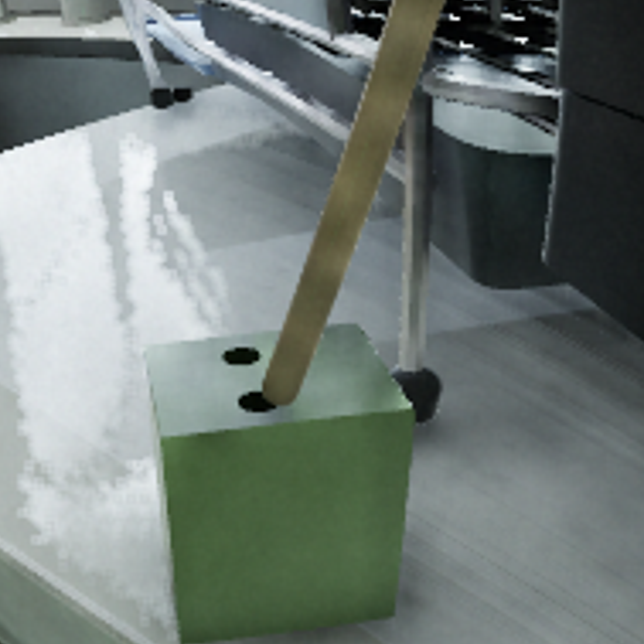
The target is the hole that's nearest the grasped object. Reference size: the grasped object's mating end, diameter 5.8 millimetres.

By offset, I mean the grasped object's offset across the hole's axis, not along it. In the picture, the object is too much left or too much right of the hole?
Too much right
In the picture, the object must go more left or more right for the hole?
More left
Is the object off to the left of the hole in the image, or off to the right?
It's off to the right.
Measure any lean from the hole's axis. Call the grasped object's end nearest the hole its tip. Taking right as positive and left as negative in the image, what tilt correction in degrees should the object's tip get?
18°
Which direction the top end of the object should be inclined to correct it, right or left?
It should be inclined to the left.
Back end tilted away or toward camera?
toward
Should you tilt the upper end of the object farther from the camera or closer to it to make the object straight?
farther
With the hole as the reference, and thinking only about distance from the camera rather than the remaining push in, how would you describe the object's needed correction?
Further from the camera
